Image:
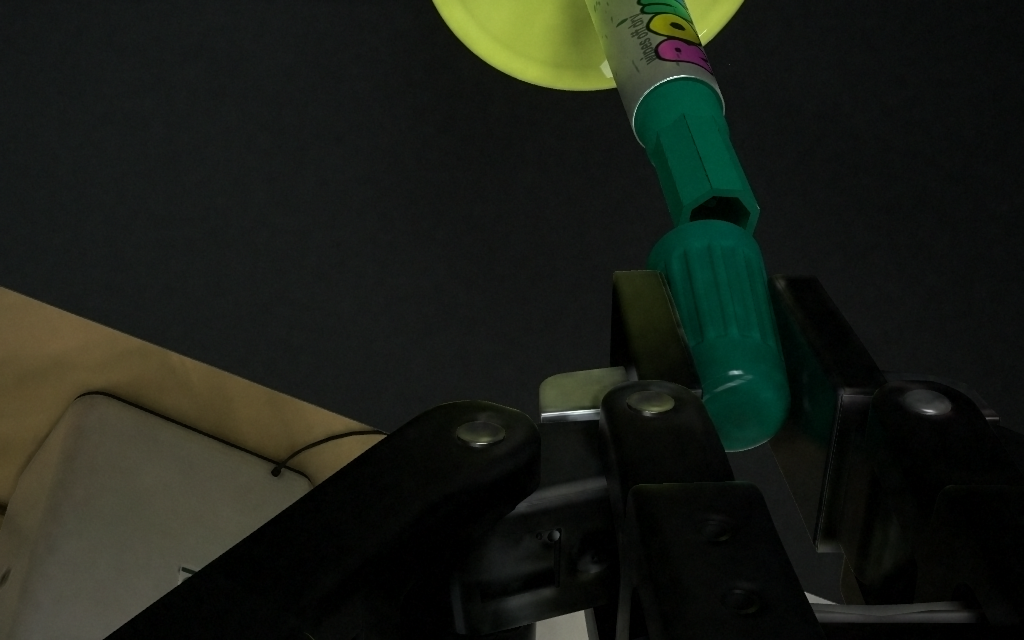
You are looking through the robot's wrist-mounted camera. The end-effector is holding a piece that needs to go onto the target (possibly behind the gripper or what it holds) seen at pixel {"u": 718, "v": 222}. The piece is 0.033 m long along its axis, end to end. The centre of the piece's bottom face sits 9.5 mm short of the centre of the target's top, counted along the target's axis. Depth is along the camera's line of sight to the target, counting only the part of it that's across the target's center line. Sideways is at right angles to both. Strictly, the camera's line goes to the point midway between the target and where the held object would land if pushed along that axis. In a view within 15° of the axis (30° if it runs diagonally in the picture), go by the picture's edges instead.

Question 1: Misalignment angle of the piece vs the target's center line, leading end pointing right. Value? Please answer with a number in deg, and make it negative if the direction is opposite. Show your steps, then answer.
Leading end at [702, 267]
30 mm back along its center line: [731, 404]
If it were straight, that would be at [751, 409]
The difference has a component of 17.2 px left
At about 7.86 px/mm, that's 17.2 / 7.86 = 2.2 mm
Its back end leans asin(2.2 / 30) = 4° that way, so its leading end points right
Answer: +4
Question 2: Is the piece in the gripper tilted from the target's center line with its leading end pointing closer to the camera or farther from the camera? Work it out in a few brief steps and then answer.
If it were straight, the piece would be seen about 41° from end-on
It's seen about 37° from end-on
Its back end leans 41 - 37 = 4° closer to the camera, so its leading end points farther from the camera
Answer: Farther
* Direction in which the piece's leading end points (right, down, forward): [0.00, -0.62, 0.78]
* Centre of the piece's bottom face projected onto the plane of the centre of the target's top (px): [689, 229]
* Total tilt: 6°
